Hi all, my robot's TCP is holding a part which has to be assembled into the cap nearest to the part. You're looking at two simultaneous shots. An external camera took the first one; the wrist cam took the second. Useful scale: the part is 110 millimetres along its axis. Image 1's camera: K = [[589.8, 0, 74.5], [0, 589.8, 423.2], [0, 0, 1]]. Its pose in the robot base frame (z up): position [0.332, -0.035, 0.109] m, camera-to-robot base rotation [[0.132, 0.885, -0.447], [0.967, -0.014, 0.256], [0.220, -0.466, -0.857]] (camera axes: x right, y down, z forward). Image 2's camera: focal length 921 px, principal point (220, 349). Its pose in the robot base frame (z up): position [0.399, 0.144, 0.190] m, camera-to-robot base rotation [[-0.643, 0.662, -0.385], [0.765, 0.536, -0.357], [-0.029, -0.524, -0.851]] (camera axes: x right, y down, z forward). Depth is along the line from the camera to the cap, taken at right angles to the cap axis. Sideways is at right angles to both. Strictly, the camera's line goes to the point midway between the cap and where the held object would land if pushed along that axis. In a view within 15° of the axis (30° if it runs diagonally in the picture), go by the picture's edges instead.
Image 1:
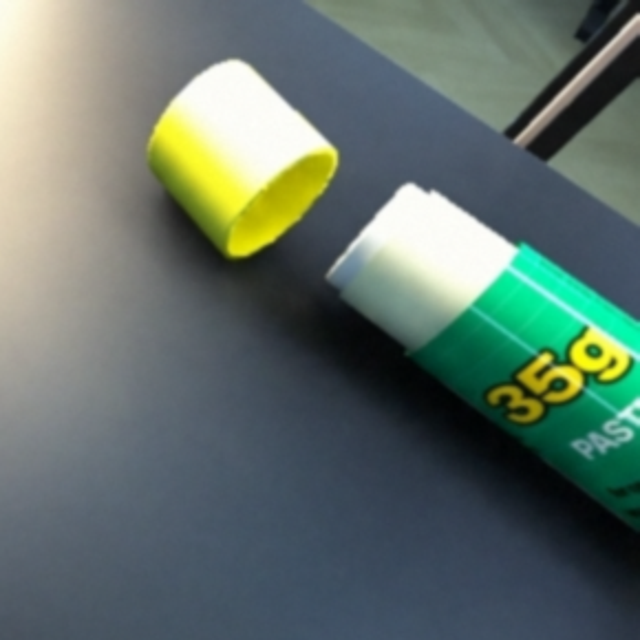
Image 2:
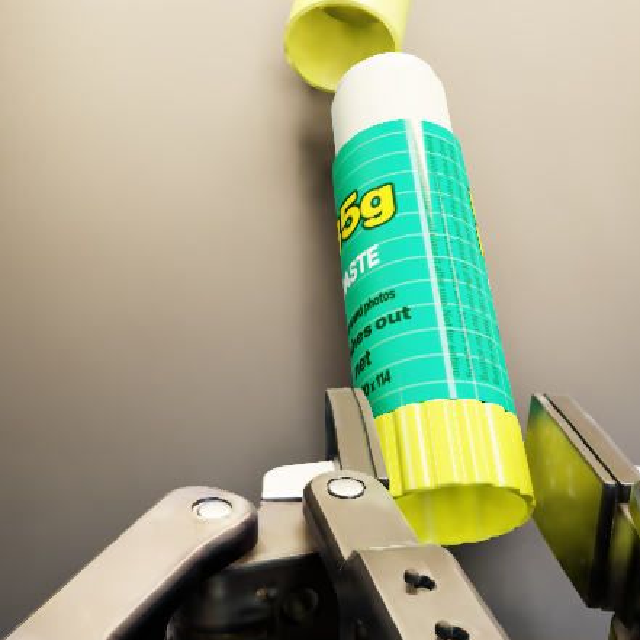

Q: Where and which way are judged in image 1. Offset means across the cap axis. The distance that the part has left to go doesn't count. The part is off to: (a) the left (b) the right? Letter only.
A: b
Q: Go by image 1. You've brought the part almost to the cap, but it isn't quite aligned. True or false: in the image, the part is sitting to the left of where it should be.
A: False
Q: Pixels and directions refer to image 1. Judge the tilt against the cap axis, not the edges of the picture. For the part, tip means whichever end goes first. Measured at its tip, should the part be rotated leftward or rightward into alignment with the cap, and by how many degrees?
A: Rightward, 8°
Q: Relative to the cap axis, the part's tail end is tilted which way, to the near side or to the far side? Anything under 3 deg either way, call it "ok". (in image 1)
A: Far side
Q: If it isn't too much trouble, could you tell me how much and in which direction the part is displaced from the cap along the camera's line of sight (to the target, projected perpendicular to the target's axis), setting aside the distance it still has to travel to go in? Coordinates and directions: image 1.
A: 10 mm away from the camera
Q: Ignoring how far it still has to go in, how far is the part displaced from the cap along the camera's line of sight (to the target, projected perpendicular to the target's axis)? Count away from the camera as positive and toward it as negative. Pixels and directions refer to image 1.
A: +10 mm
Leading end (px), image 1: (364, 232)
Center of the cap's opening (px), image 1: (279, 208)
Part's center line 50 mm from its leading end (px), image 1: (564, 377)
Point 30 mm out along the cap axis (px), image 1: (373, 307)
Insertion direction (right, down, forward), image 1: [-0.55, -0.79, 0.28]
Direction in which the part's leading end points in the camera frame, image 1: [-0.73, -0.66, 0.18]
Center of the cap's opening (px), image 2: (341, 49)
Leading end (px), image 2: (385, 92)
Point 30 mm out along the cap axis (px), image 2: (319, 134)
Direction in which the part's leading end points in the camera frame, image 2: [-0.01, -0.84, 0.54]
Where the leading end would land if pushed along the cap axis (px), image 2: (393, 52)
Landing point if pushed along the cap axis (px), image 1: (321, 188)
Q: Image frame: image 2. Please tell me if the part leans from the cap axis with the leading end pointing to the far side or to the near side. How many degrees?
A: Far side, 2 deg
